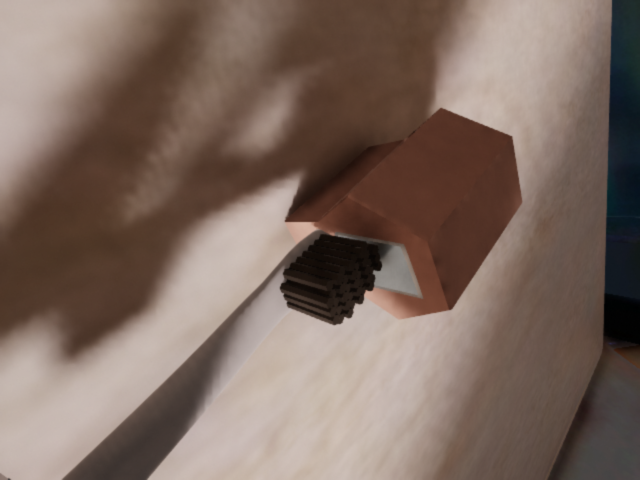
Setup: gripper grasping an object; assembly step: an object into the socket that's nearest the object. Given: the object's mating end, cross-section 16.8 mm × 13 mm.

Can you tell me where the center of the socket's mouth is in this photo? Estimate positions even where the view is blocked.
[375, 264]

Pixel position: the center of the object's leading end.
[353, 245]

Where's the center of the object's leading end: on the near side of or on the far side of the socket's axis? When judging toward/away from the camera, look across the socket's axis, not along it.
near side

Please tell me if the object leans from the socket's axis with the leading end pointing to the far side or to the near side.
far side

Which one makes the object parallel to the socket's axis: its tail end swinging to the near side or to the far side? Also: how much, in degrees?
6° to the far side

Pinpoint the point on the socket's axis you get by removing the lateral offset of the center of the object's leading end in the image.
[366, 275]

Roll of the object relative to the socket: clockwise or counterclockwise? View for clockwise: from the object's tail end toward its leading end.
clockwise

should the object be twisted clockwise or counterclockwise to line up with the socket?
counterclockwise

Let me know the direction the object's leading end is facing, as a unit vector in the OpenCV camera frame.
[0.59, -0.57, 0.57]

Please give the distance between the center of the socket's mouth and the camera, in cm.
10.1 cm
